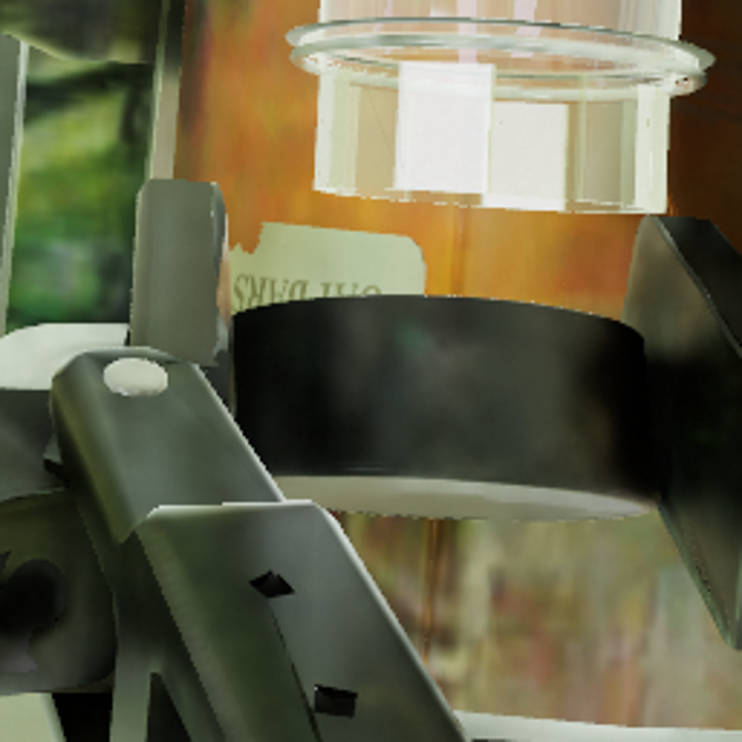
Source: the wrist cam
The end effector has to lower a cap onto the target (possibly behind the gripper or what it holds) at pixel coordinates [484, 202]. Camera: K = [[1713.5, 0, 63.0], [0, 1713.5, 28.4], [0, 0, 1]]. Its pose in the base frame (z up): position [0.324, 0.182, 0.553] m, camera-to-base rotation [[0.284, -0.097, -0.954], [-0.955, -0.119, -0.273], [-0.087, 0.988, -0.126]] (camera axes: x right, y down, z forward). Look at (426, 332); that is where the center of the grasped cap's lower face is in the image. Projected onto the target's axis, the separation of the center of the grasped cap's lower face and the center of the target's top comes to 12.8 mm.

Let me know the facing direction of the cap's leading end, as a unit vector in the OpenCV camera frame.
[0.05, -0.94, 0.33]

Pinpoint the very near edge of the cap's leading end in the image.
(422, 292)

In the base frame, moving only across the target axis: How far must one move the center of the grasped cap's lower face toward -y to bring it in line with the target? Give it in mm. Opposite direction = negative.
8.4

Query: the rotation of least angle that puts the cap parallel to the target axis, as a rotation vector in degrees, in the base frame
[2, -12, 0]

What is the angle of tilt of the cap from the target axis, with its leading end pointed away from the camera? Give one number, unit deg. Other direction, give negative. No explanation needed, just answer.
11.4

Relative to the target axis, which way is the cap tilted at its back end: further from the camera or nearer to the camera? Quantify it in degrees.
Nearer, 11.4 deg

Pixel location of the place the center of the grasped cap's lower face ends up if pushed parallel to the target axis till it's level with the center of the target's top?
(435, 194)

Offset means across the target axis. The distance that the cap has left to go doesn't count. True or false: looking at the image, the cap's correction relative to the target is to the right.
True

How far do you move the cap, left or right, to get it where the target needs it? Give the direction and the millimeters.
4.7 mm right

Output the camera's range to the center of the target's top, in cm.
17.4 cm

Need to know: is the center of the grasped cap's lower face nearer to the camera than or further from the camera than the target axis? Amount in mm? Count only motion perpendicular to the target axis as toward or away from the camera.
Unclear from this view: probably between 12.0 mm nearer and 12.0 mm further. I'd look again from closer, or from another side.
